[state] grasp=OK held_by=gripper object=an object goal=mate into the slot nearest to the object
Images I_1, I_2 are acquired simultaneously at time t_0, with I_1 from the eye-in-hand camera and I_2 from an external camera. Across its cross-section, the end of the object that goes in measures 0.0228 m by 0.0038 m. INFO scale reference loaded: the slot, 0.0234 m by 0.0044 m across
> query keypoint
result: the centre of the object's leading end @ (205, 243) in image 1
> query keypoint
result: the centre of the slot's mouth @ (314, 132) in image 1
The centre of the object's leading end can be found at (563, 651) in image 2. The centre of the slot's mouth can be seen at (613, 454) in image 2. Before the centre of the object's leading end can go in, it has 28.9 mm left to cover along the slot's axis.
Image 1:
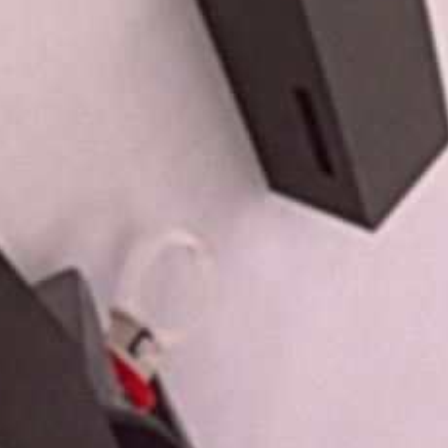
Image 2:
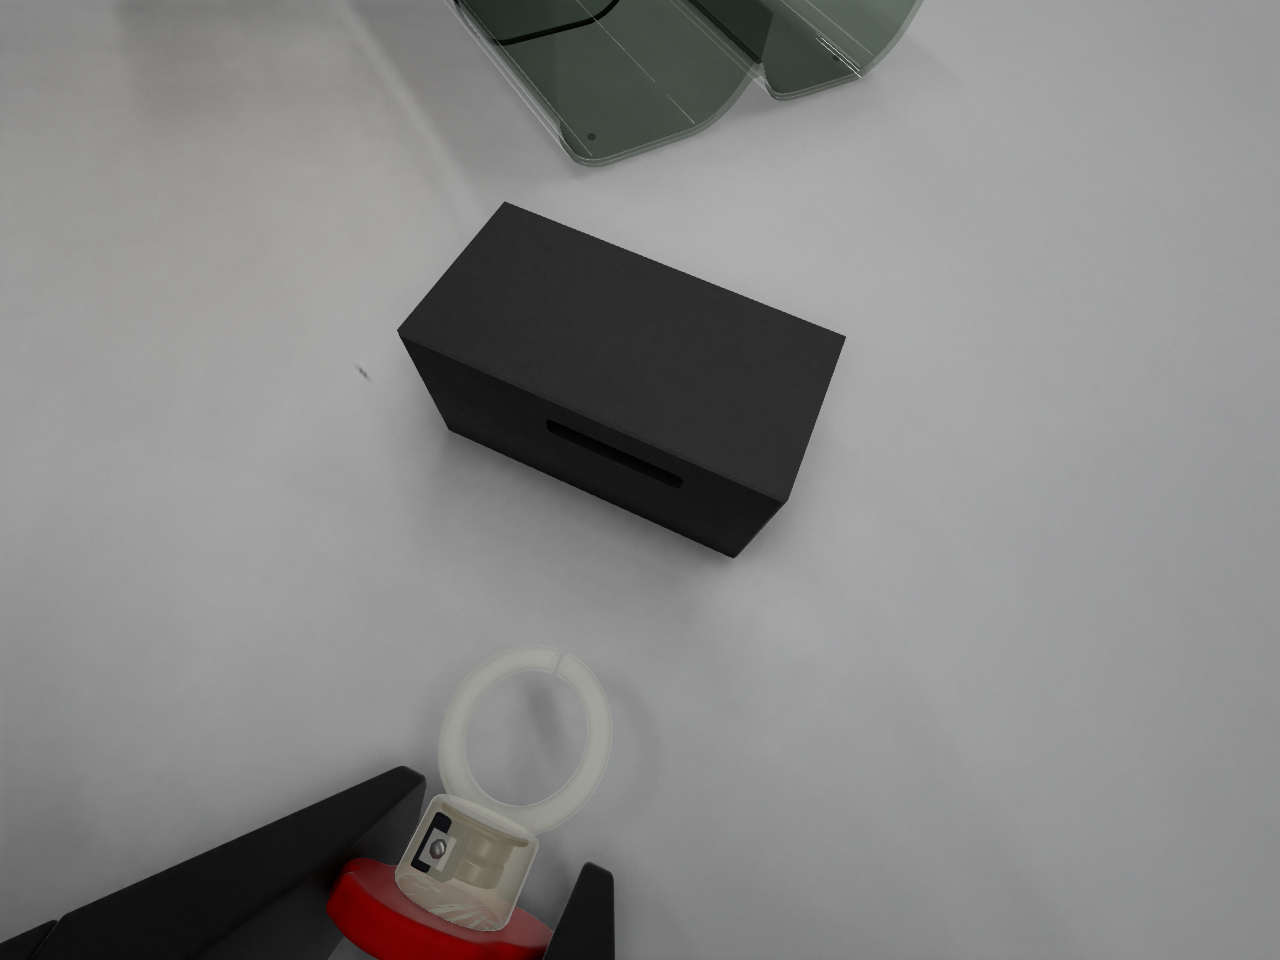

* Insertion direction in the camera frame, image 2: [0.41, -0.82, 0.39]
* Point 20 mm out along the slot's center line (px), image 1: (248, 200)
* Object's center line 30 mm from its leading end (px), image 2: (451, 898)
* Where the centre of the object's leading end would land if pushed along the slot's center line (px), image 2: (645, 485)
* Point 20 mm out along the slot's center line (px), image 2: (552, 568)
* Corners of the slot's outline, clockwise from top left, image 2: (545, 417), (684, 478), (680, 490), (547, 431)
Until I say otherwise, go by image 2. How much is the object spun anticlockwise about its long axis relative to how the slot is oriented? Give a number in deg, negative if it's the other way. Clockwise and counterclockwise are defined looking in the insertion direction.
8
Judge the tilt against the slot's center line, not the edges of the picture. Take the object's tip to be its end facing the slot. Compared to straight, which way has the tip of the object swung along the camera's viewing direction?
Away from the camera
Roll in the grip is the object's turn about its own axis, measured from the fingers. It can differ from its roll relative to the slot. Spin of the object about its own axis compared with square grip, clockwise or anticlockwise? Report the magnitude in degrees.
Anticlockwise, 1°
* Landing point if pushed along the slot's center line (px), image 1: (298, 147)
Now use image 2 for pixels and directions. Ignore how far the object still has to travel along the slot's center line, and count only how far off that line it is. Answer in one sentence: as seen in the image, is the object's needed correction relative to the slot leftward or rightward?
Its needed correction is leftward.
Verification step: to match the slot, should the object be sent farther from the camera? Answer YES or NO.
NO
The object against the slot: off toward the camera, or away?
away
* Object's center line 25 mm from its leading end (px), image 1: (125, 344)
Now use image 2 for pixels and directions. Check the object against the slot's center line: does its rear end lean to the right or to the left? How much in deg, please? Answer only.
Right, 1°
